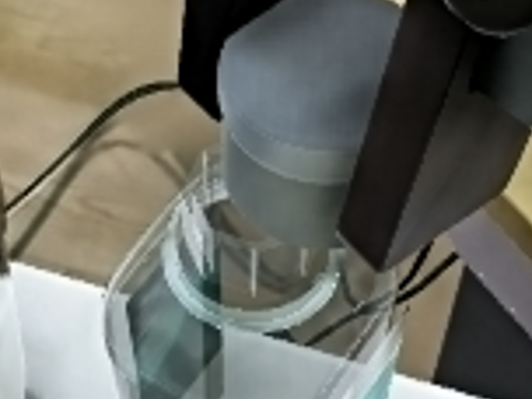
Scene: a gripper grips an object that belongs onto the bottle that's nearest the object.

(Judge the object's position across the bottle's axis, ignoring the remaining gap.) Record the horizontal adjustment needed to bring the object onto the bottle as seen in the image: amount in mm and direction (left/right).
7.8 mm left

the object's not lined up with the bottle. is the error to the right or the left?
to the right
